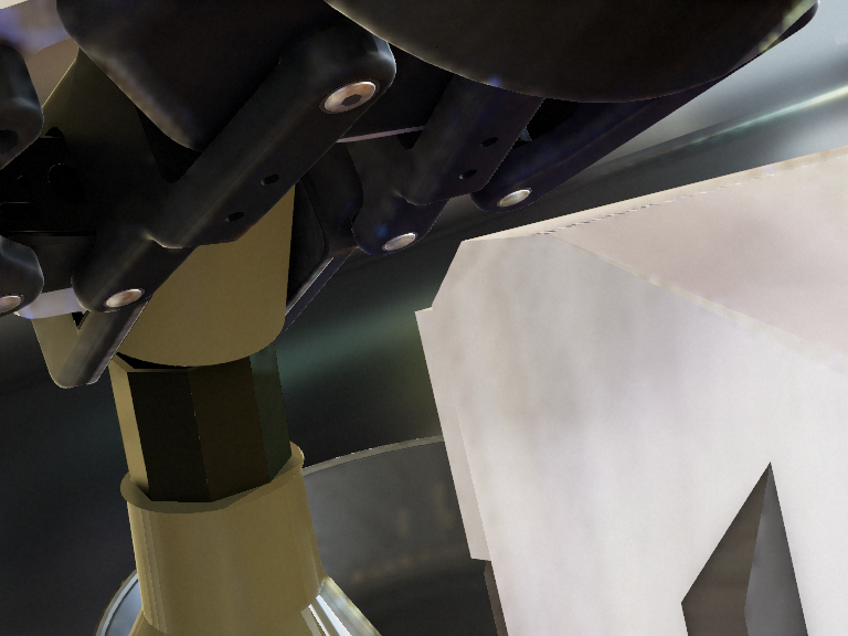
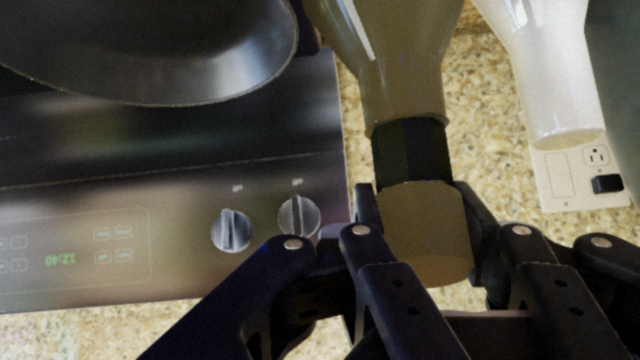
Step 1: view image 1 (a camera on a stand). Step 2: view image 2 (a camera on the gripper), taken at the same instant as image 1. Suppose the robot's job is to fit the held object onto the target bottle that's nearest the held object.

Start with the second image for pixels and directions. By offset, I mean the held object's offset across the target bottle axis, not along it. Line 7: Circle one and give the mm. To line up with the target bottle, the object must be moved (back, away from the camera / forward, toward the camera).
Forward, toward the camera, 0.6 mm
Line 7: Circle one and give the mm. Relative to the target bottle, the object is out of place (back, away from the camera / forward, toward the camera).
Back, away from the camera, 0.6 mm
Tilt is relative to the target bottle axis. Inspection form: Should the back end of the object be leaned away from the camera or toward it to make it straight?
The back end should be leaned 18° away from the camera.
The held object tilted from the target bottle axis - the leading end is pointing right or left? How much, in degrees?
0°
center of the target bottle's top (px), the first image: [189, 342]
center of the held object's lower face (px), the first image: [184, 314]
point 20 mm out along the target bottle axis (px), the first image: [168, 223]
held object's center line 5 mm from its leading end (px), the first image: [185, 287]
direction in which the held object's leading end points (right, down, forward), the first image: [-0.11, 0.85, 0.51]
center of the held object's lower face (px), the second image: [414, 203]
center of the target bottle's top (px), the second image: [414, 189]
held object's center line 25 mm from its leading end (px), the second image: [423, 272]
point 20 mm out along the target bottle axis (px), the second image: [422, 247]
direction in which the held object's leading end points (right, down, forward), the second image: [0.00, -0.86, 0.52]
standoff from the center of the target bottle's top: 4.6 mm
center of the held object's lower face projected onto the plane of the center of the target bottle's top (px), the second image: [412, 190]
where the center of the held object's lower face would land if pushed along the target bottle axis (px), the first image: [189, 341]
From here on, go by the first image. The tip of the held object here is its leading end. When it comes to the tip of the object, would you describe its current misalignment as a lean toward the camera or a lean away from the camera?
Away
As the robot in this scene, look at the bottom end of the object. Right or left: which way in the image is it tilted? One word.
left
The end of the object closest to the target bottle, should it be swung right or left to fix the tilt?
It should be swung right.
